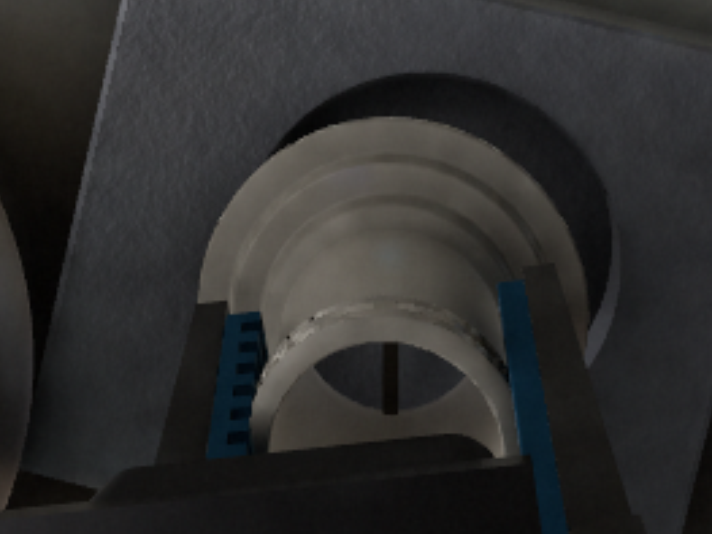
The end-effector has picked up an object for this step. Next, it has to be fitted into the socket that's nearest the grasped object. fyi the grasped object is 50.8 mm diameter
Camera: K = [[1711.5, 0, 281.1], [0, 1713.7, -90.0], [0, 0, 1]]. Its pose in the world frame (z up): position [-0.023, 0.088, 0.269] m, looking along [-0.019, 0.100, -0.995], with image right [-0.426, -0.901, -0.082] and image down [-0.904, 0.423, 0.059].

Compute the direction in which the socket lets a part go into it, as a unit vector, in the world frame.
[0.00, 0.00, -1.00]
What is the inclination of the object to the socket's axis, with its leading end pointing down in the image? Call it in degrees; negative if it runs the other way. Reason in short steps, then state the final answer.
Leading end at (391, 309)
30 mm back along its center line: (388, 382)
If it were straight, that would be at (386, 386)
The difference has a component of 3.8 px up in the image
At about 8.67 px/mm, that's 3.8 / 8.67 = 0.4 mm
Its rear end leans asin(0.4 / 30) = 1° that way, so its leading end points down in the image
=> 1
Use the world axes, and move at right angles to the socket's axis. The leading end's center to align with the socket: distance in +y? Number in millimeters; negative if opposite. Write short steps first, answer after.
Move right ≈ 4.8 mm, along [-0.43, -0.90, 0.00]
Move down in the image ≈ -0.6 mm, along [-0.90, 0.43, 0.00]
y: 4.8 × -0.9 + -0.6 × 0.43 = -4.6 mm
=> -4.6
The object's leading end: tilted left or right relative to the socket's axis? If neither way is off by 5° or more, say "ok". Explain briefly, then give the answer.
Leading end at (391, 309)
30 mm back along its center line: (388, 382)
If it were straight, that would be at (386, 386)
The difference has a component of 1.7 px right
At about 8.83 px/mm, that's 1.7 / 8.83 = 0.2 mm
Its rear end leans asin(0.2 / 30) = 0° that way
=> ok
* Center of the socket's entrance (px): (427, 261)
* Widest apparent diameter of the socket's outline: 384 px
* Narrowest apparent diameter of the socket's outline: 373 px
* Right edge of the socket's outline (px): (620, 265)
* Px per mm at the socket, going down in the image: 6.9
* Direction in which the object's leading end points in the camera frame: [0.08, -0.04, 1.00]
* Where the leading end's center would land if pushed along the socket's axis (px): (394, 265)
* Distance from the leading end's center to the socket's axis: 4.8 mm
